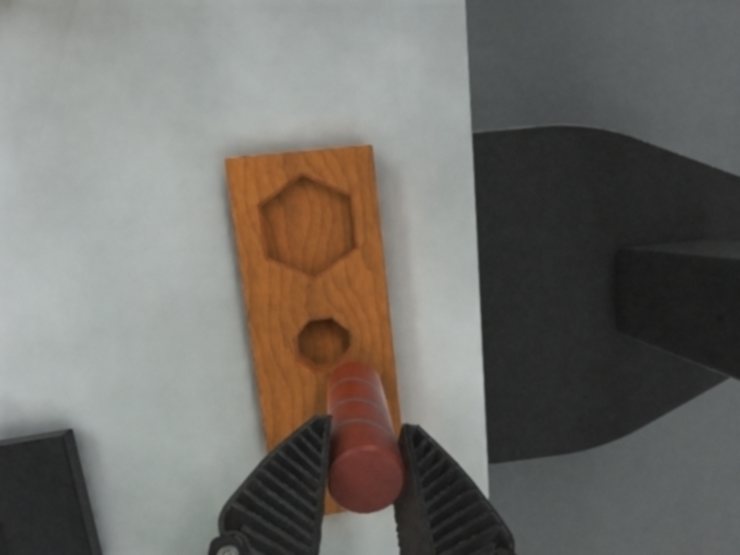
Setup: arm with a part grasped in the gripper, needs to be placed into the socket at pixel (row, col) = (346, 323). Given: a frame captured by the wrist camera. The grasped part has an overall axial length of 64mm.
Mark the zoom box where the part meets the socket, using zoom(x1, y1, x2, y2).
zoom(200, 260, 490, 550)
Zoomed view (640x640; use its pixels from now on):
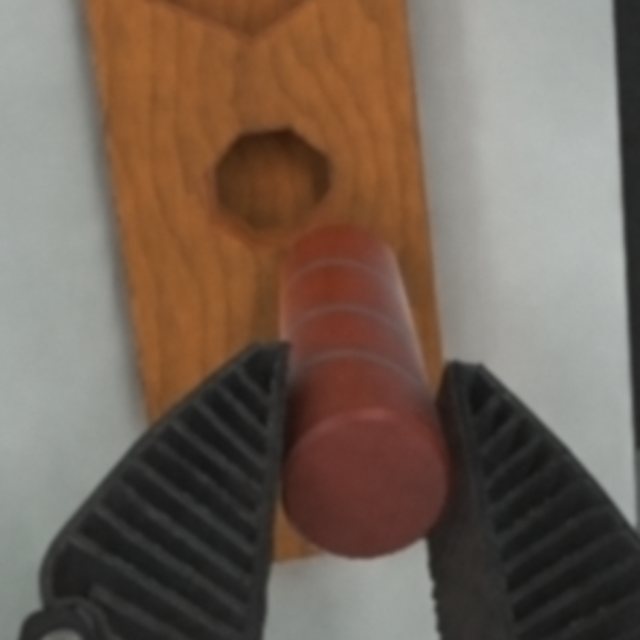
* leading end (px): [339, 276]
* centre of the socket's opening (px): [272, 190]
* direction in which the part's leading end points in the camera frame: [-0.10, -0.21, 0.97]
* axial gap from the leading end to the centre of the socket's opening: 12.6 mm
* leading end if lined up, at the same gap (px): [271, 207]
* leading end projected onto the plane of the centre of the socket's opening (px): [336, 255]
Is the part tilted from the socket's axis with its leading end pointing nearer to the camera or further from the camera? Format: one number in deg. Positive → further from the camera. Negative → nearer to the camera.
-6
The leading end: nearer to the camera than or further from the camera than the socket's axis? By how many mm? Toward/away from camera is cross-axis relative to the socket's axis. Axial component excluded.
further, 15.5 mm
